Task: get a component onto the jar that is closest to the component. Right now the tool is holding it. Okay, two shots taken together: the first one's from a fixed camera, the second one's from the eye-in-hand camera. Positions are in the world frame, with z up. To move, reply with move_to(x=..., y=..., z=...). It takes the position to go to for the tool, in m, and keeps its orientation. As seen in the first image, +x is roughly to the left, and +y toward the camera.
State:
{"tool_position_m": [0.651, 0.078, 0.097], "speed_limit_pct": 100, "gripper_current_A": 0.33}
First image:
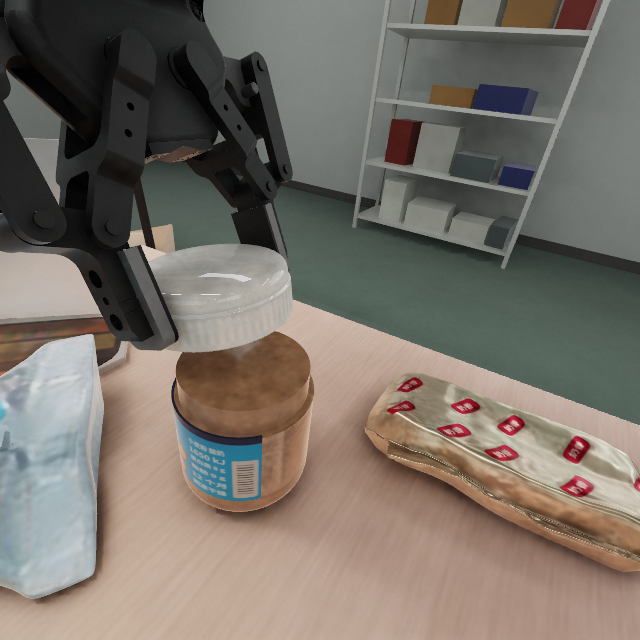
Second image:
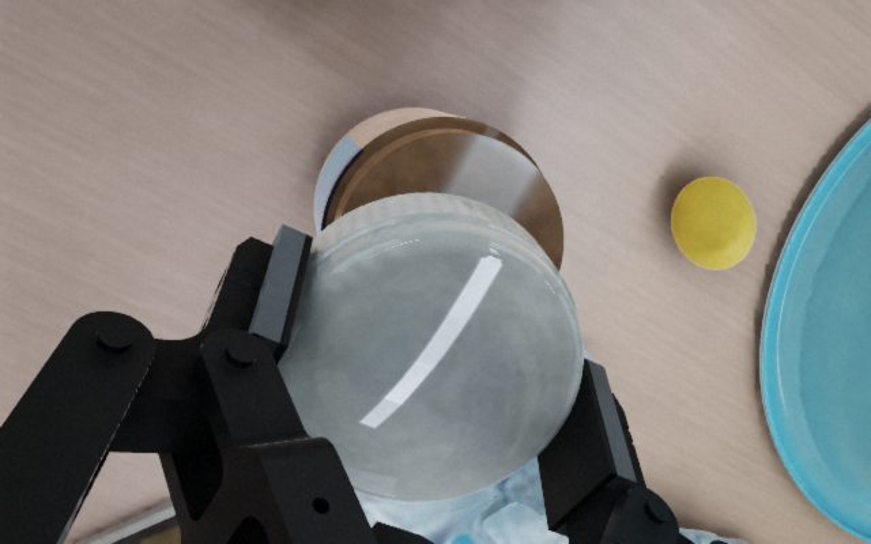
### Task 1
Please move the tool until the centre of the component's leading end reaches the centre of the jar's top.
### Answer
move_to(x=0.639, y=0.093, z=0.078)
